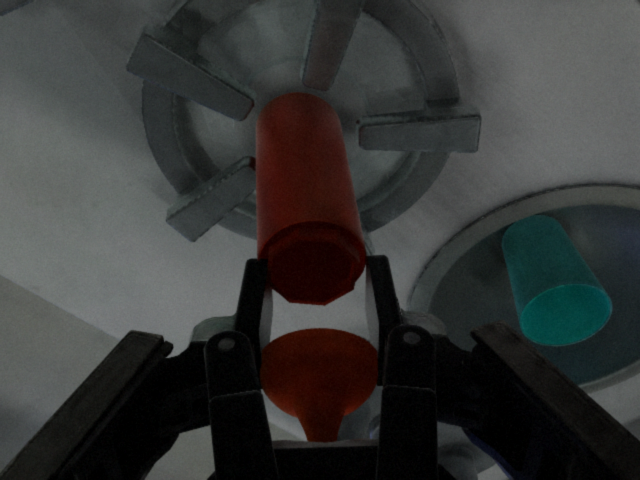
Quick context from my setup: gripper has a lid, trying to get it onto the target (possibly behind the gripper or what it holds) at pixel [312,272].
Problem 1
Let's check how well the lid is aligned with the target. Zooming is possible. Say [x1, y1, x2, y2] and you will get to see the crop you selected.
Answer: [140, 140, 480, 480]
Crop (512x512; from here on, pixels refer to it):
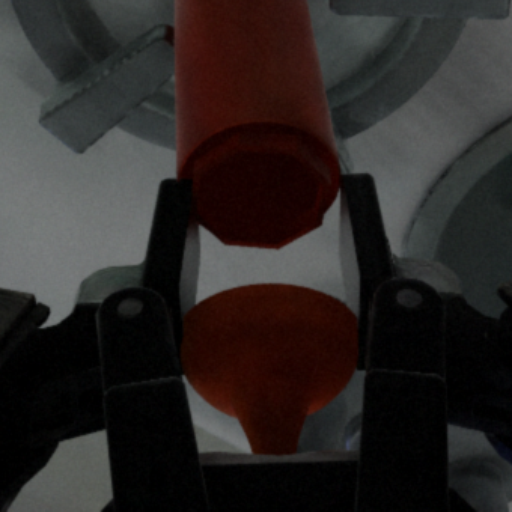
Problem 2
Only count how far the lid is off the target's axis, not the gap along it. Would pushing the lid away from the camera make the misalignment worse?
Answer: Yes
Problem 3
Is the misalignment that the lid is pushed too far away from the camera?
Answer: Yes
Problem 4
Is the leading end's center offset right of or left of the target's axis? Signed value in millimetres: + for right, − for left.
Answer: 2
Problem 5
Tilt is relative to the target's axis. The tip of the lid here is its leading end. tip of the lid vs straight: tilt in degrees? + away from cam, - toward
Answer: -5°
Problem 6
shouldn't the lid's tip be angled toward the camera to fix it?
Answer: no
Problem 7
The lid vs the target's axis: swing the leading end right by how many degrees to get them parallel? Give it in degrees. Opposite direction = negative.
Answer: -1
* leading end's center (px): (269,338)
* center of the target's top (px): (259,199)
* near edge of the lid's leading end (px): (269,280)
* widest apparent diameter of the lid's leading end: 187 px
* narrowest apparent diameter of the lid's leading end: 108 px
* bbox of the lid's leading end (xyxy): [176, 280, 362, 389]
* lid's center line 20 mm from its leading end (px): (268,434)
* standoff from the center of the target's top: 27 mm
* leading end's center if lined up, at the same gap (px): (259,299)
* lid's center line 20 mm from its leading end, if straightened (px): (269,429)
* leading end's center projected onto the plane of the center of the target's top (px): (268,238)
